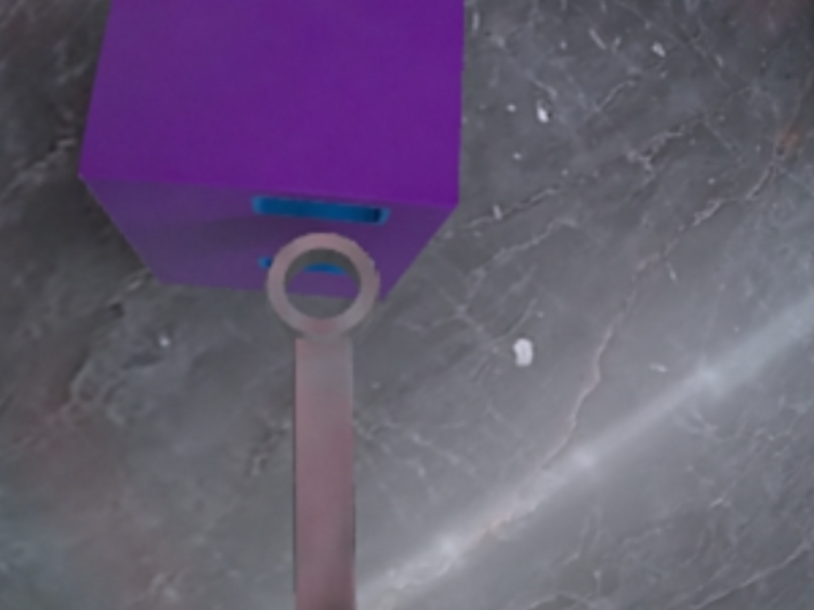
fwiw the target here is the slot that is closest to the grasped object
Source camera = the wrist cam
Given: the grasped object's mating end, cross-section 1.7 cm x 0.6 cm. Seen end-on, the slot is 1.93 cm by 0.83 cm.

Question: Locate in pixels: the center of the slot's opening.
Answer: (320, 210)

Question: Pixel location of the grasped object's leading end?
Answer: (321, 238)

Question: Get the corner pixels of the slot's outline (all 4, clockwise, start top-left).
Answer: (258, 197), (384, 209), (377, 223), (259, 212)

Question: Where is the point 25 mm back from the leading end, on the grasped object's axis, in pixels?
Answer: (323, 398)

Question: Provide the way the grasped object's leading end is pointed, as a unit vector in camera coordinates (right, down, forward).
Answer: [-0.02, -0.95, 0.30]

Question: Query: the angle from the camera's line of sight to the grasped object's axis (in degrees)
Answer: 65

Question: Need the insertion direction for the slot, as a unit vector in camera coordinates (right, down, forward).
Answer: [0.07, -0.99, 0.12]

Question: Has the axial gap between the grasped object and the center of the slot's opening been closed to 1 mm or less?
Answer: No

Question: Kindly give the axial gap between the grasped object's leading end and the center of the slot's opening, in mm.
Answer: 5.4

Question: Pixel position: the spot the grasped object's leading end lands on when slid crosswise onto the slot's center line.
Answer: (317, 243)

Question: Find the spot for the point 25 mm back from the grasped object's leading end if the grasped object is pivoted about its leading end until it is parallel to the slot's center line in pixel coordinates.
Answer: (308, 402)

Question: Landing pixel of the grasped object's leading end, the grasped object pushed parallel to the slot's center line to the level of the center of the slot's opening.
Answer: (324, 205)

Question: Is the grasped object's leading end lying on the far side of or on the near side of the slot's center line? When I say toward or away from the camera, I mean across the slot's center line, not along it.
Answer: Near side

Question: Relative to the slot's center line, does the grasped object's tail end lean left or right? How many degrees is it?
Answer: 5 deg right

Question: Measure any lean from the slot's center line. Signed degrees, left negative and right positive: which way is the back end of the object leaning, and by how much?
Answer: +5°

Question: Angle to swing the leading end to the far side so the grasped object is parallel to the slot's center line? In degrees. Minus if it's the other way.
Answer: -11

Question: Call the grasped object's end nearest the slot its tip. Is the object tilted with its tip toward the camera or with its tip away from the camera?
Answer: It's tilted 11° with its tip away from the camera.

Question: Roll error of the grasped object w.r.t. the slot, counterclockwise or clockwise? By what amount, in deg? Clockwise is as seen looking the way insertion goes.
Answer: 4 deg counterclockwise

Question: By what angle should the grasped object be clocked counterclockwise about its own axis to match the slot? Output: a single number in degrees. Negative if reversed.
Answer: -4

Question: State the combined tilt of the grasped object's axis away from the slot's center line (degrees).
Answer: 12
